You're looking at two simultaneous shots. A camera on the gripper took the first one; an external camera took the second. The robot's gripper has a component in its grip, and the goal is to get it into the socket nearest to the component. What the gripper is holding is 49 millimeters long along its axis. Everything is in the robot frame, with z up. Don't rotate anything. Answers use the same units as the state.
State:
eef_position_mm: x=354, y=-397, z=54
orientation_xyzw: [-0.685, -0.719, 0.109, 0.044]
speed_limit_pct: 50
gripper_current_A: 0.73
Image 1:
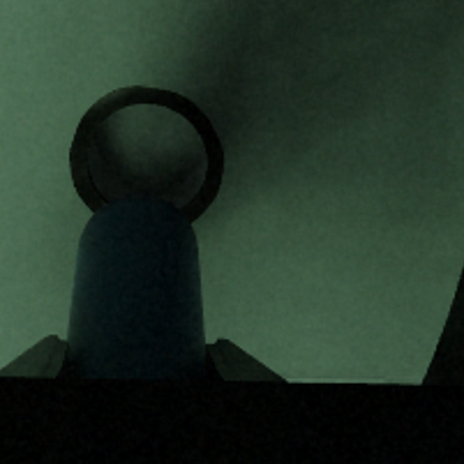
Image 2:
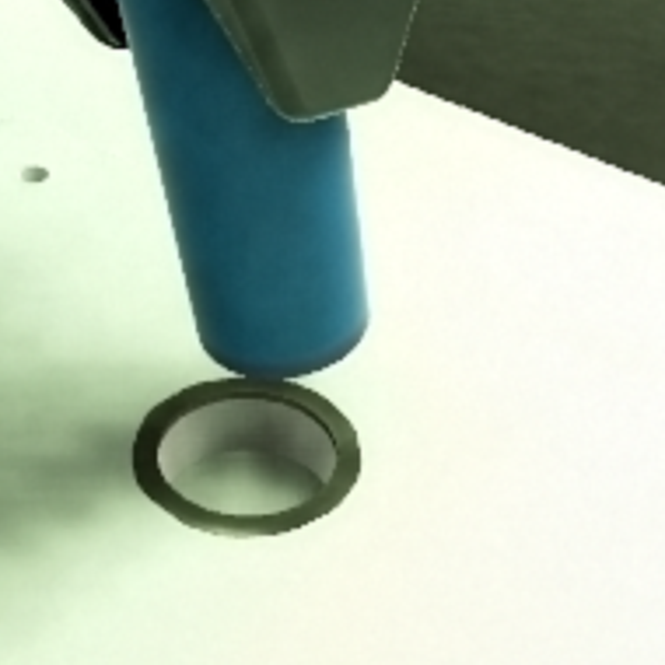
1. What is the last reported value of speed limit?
50%
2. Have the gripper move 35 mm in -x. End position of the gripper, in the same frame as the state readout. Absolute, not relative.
x=319, y=-397, z=54
